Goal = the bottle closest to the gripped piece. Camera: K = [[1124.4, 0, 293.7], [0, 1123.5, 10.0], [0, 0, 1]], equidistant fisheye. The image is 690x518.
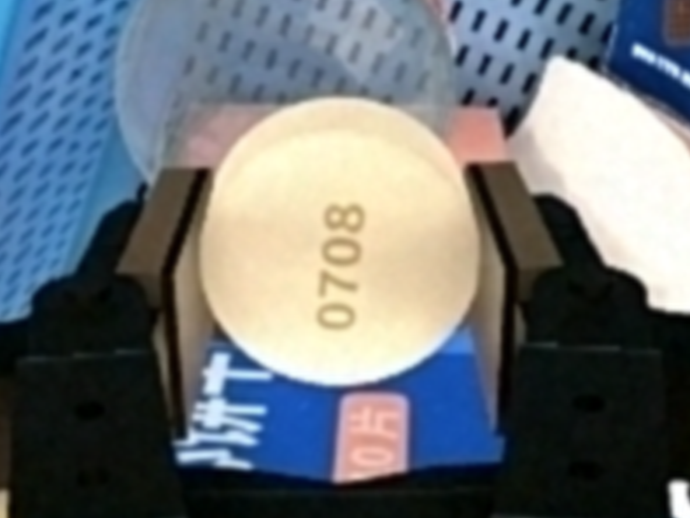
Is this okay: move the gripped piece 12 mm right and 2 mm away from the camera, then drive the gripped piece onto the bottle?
No. That move goes the wrong way. Swing the gripped piece's back end 3 degrees left and 8 degrees away from the camera, pivoting on its leading end. Move the gripped piece 12 mm left and 2 mm away from the camera. Then slide it straight on.
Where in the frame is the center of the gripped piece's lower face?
(339, 216)
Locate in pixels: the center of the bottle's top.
(259, 194)
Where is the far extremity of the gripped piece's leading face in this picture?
(317, 326)
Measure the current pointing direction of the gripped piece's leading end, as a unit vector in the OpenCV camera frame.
[0.03, -0.23, 0.97]
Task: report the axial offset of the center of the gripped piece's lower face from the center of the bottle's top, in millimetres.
5 mm
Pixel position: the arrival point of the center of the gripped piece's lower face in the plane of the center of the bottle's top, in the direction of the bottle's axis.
(341, 198)
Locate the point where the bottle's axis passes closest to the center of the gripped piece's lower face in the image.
(254, 213)
